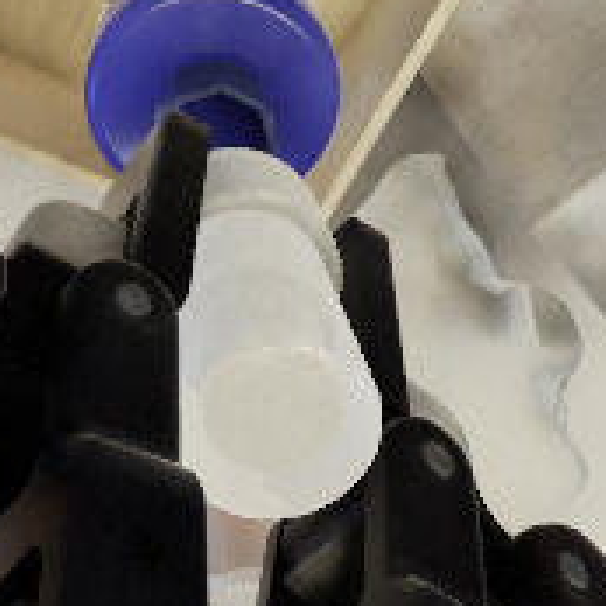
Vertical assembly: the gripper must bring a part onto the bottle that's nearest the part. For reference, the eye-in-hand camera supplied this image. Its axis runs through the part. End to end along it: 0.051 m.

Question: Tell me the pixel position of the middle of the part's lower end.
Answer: [228, 235]
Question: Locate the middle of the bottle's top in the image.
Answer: [217, 142]
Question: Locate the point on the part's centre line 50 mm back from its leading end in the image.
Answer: [277, 429]
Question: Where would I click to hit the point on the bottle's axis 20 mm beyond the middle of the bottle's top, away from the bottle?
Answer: [221, 192]
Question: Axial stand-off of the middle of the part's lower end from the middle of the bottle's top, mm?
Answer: 34 mm
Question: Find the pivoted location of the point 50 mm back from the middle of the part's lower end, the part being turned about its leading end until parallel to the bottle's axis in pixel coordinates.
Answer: [252, 470]
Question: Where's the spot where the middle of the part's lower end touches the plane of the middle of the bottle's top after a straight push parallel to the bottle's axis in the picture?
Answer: [219, 143]
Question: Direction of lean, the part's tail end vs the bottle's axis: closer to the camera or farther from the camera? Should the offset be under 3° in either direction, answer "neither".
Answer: Closer
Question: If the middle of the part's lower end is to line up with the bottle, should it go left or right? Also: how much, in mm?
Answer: 0 mm
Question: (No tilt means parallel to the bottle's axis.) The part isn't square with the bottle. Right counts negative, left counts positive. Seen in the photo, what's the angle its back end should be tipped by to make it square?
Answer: 3°
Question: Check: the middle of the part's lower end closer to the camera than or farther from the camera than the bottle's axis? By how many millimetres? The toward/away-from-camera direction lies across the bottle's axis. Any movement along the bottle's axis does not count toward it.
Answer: 0 mm
